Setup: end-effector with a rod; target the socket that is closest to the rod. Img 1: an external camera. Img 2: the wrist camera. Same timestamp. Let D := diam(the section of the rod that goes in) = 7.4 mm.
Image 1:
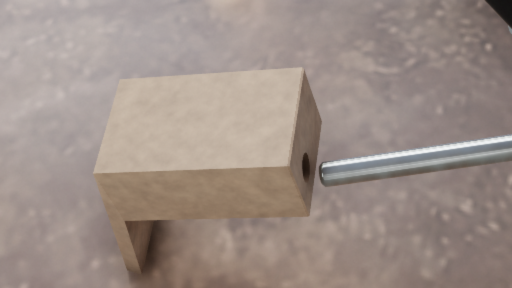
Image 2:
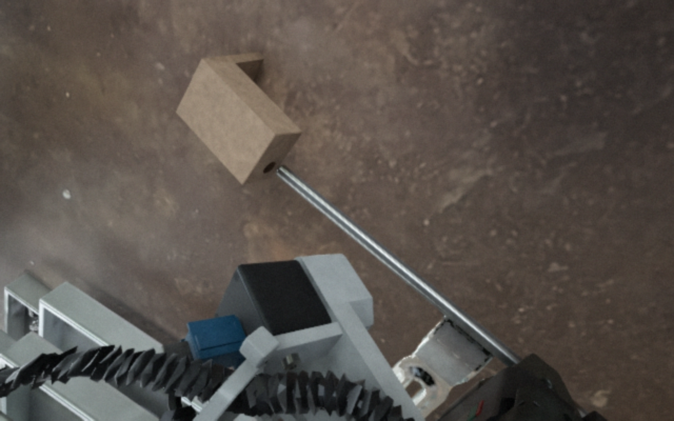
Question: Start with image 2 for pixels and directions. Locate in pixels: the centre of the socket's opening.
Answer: [269, 167]

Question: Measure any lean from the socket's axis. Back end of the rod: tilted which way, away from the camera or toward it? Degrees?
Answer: Toward the camera, 4°

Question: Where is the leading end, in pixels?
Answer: [279, 169]

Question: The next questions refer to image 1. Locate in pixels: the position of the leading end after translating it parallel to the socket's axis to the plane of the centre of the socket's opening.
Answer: [310, 175]

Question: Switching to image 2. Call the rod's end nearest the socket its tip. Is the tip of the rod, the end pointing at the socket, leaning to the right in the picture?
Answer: No

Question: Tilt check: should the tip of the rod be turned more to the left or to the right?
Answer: right

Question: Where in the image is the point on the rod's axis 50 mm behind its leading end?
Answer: [347, 225]

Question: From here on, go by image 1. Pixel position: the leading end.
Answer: [320, 175]

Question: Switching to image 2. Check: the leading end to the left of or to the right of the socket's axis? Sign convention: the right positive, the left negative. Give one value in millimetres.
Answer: 3.4

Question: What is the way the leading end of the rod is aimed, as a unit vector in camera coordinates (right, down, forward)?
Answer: [-0.75, -0.61, 0.24]

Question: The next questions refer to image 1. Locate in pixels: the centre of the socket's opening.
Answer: [306, 167]

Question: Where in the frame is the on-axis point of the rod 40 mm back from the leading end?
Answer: [460, 154]

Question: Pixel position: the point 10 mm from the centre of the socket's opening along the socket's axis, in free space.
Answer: [340, 166]

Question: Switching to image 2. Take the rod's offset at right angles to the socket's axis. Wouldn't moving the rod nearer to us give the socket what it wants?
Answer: Yes

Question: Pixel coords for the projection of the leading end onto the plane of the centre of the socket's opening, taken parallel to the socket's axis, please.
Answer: [275, 165]
